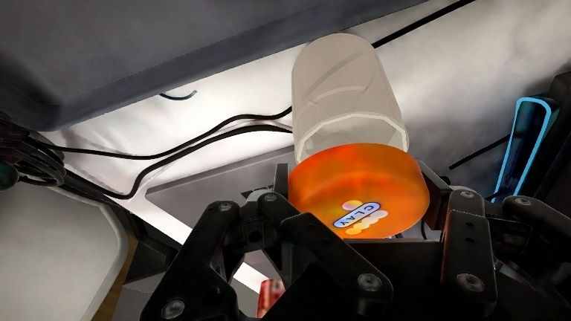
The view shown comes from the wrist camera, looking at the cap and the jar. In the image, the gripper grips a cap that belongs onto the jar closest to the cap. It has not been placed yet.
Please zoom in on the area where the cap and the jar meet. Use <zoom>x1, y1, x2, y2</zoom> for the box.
<zoom>240, 60, 460, 280</zoom>
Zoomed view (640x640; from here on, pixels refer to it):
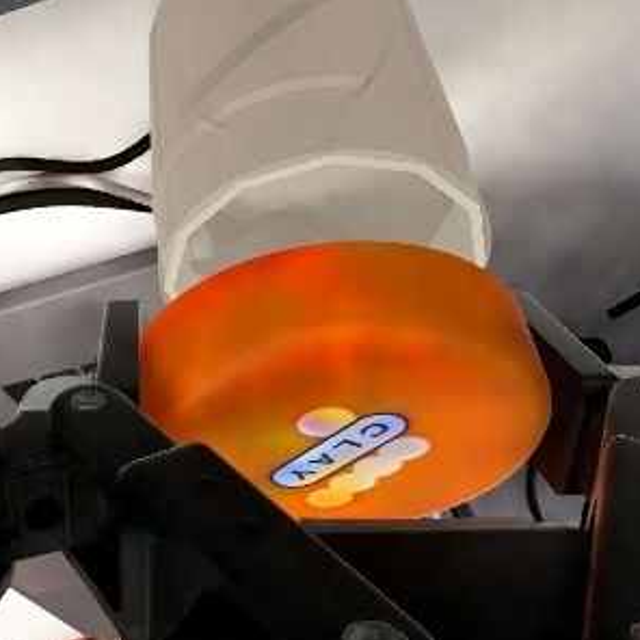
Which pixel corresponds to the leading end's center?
(321, 367)
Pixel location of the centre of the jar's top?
(321, 275)
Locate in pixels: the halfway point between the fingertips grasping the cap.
(303, 323)
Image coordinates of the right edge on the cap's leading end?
(523, 334)
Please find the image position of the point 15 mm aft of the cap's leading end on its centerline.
(334, 437)
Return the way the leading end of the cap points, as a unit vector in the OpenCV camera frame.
[-0.01, -0.78, 0.63]
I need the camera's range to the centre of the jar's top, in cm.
17.2 cm
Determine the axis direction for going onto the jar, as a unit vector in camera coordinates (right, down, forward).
[0.00, -0.77, 0.64]
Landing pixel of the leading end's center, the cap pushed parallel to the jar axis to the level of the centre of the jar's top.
(305, 278)
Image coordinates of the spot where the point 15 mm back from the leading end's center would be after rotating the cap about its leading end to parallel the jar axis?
(334, 437)
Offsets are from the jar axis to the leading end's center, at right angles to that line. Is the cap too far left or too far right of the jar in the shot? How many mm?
Left, 3 mm
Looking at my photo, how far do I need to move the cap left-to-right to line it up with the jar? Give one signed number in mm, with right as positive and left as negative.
+3 mm
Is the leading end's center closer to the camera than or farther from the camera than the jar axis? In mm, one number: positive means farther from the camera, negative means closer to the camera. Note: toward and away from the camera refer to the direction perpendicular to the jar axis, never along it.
0
